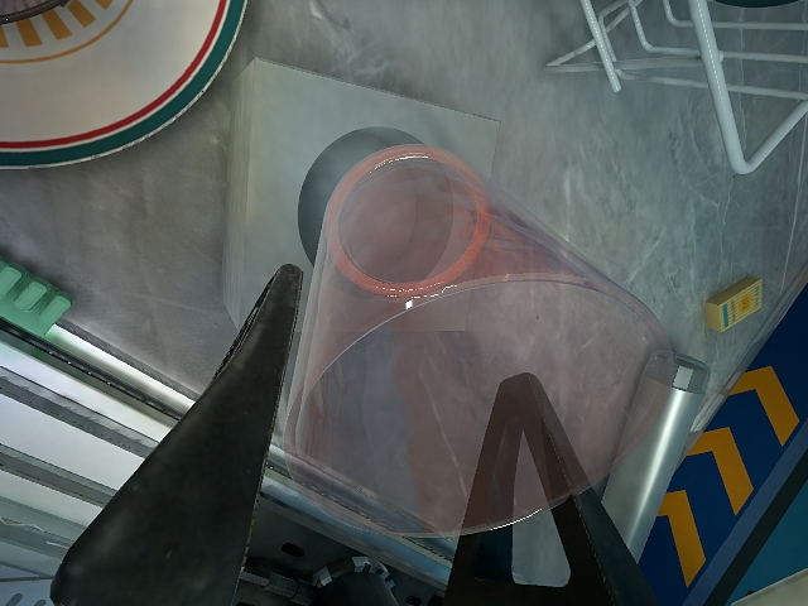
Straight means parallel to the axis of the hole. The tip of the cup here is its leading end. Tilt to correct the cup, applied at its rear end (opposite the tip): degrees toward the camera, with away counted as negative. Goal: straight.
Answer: -11°

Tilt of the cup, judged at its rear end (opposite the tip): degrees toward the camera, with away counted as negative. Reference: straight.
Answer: 11°

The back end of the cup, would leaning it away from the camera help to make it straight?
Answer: Yes

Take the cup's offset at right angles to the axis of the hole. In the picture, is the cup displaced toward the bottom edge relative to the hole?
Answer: Yes

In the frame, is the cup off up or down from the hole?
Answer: down

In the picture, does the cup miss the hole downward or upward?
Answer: It misses downward in the picture.

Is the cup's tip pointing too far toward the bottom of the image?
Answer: No
